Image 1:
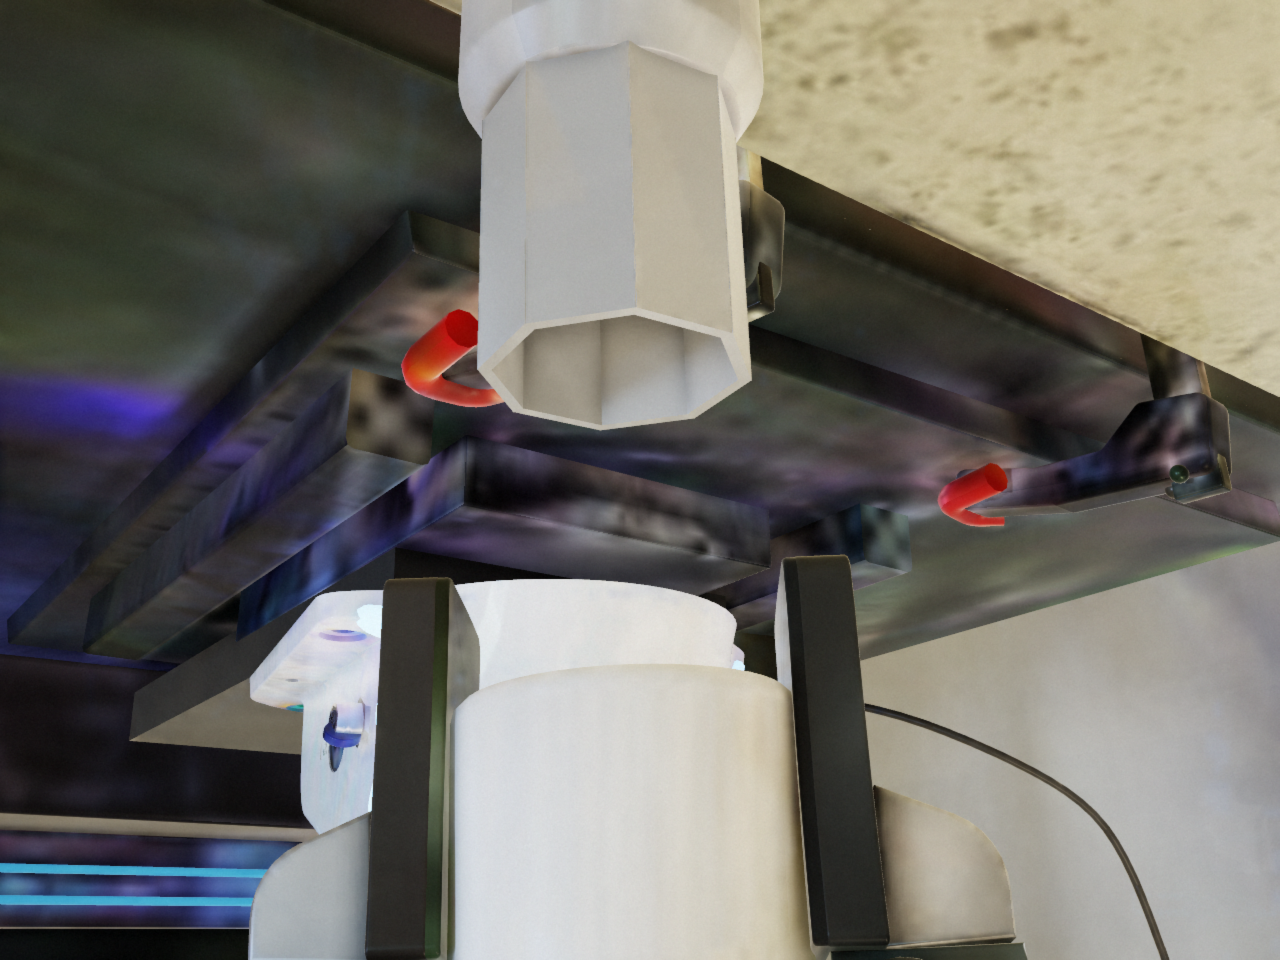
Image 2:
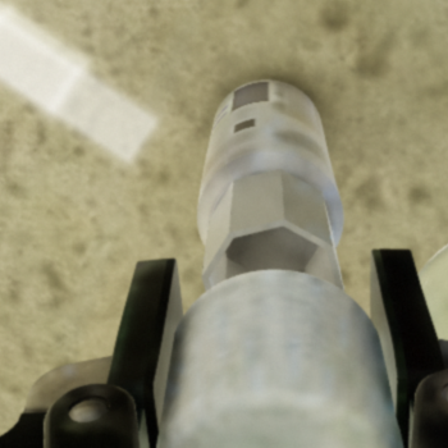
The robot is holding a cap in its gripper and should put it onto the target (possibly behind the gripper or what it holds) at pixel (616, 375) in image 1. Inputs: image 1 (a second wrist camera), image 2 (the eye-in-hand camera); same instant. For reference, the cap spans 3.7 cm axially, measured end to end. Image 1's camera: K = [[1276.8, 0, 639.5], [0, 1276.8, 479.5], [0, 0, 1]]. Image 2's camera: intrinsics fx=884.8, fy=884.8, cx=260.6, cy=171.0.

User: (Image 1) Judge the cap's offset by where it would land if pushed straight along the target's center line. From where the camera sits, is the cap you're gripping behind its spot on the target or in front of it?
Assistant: Behind
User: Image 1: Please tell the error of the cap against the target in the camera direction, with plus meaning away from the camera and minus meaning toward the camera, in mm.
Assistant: +4 mm
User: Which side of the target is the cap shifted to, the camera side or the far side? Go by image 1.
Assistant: The far side, 4 mm.
